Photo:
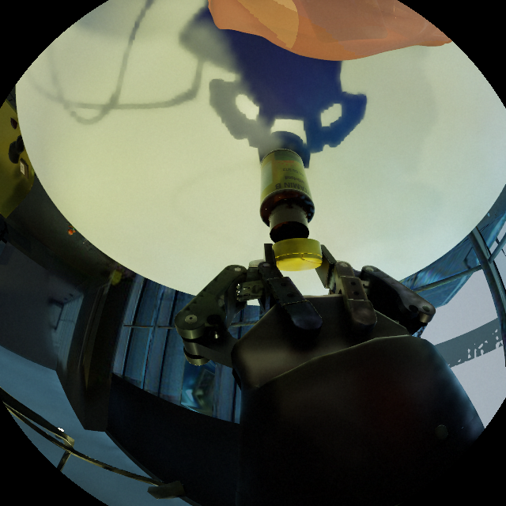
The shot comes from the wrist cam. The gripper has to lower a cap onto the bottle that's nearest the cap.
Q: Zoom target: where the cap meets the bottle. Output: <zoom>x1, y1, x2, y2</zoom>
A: <zoom>240, 200, 340, 300</zoom>
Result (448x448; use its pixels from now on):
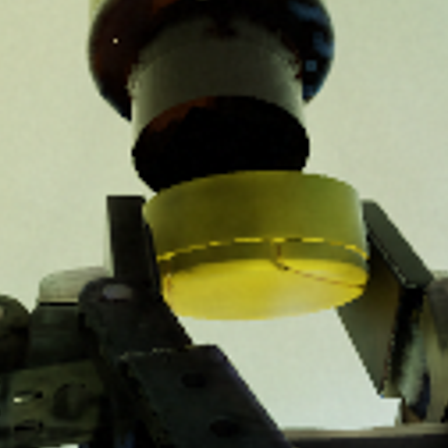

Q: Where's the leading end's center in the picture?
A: (250, 208)

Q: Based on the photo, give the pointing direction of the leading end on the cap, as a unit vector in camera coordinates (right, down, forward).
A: [0.00, -0.96, 0.27]

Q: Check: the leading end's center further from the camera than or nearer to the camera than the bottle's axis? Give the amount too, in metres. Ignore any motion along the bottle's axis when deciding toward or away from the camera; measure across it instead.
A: further, 0.0062 m

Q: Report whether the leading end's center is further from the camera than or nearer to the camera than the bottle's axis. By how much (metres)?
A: further, 0.0062 m

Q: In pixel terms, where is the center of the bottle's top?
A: (221, 156)

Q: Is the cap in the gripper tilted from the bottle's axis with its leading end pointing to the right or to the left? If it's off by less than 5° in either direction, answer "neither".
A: neither

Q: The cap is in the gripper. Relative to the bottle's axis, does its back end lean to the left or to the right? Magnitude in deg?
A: left, 1.5°

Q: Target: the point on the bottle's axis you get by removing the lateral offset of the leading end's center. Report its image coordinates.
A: (224, 190)

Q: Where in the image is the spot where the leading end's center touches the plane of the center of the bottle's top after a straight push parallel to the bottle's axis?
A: (247, 174)

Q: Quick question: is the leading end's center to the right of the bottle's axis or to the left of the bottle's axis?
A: right

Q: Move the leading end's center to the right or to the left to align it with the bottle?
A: left

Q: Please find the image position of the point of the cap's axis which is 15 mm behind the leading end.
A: (256, 290)

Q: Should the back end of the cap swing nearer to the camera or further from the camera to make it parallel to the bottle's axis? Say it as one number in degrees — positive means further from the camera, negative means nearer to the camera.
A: -18.0

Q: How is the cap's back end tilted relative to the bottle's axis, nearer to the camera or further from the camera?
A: further
